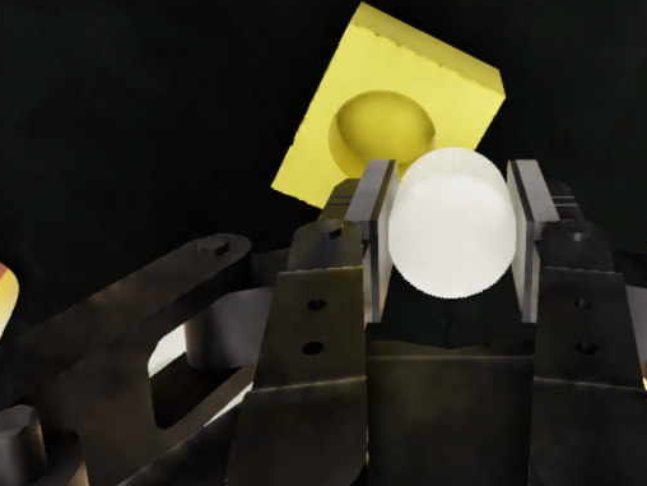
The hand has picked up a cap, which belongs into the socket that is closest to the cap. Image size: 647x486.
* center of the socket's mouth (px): [382, 140]
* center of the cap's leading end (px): [452, 202]
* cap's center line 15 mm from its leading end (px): [452, 221]
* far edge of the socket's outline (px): [378, 188]
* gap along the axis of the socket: 22 mm
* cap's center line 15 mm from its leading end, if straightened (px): [453, 234]
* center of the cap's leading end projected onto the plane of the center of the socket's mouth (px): [451, 162]

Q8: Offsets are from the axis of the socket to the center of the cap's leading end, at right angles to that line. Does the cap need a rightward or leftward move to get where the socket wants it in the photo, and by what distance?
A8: Leftward, 21 mm

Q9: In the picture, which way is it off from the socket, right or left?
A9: right

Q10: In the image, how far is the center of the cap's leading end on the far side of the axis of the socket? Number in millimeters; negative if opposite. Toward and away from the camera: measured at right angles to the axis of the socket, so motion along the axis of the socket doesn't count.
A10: 5

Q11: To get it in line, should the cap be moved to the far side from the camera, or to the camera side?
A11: To the camera side, 5 mm.

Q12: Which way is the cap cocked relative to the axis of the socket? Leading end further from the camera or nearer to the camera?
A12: further

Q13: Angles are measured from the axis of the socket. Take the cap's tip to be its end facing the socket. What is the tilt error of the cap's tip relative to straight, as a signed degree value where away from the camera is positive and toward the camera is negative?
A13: +12.7°

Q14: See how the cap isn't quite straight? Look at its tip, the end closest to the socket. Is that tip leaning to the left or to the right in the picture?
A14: Right

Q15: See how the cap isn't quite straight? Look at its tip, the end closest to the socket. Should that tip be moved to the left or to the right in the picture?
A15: Left
